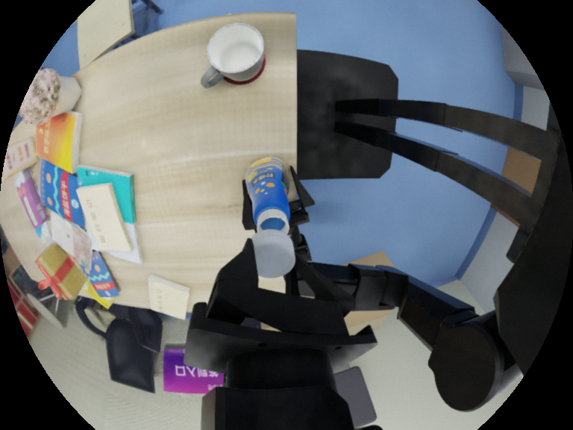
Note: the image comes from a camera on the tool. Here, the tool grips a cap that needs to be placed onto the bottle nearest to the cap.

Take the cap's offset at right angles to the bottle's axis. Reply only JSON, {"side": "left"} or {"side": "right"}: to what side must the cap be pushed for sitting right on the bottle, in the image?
{"side": "right"}
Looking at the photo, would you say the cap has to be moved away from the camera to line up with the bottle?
Yes
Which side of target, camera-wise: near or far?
Near.
